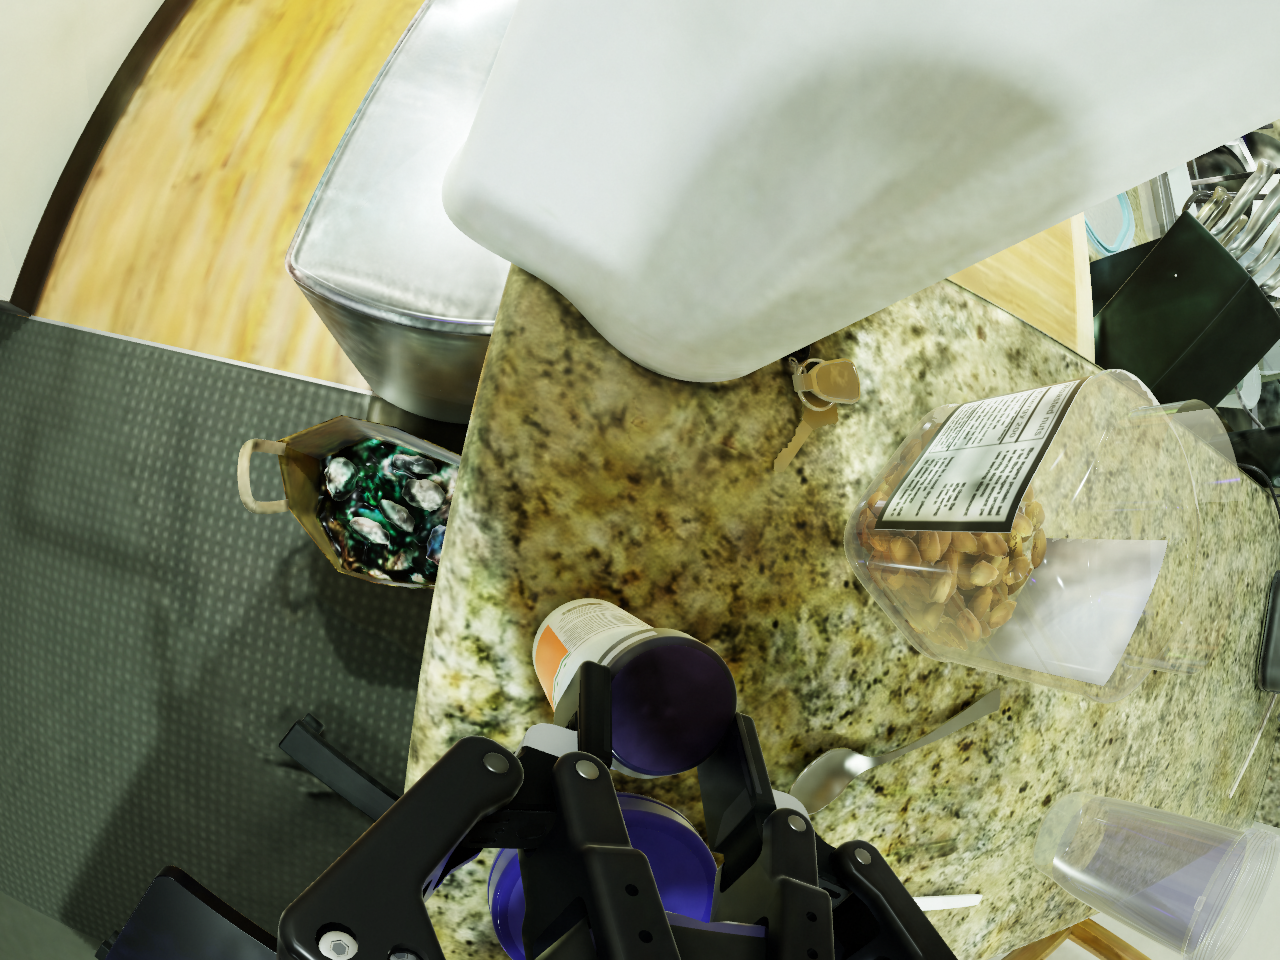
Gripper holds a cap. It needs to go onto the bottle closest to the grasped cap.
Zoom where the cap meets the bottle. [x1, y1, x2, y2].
[490, 530, 780, 820]
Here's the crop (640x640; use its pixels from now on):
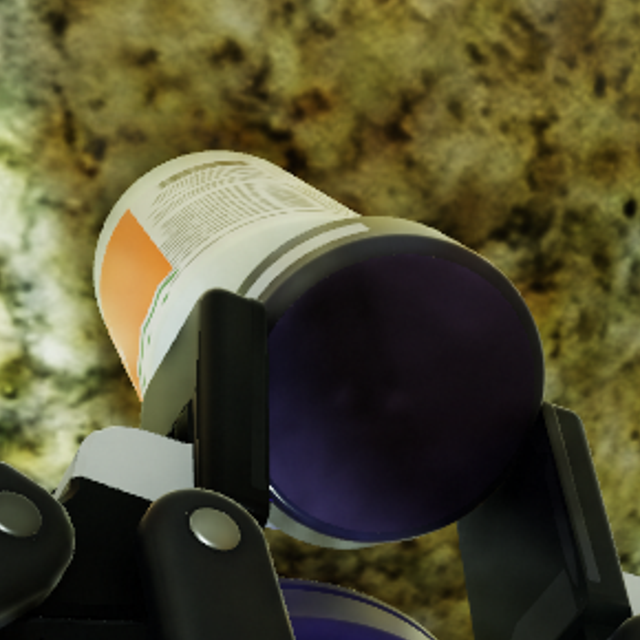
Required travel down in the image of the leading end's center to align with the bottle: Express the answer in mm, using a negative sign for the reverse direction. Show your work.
Leading end at (363,364), bottle at (362,429)
Gap along the axis ≈ 5.7 mm
Pushed straight on, it lands at (350,352)
Its miss has a component of 78.3 px up in the image
Scale that way ≈ 6.96 px/mm
Offset = 78.3 / 6.96 = 11.2 mm
=> 11.2
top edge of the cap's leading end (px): (363,215)
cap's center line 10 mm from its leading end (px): (385,386)
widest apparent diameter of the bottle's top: 263 px
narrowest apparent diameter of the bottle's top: 233 px
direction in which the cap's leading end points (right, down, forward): [-0.25, 0.05, 0.97]
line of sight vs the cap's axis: 23°
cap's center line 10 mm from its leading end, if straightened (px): (387,386)
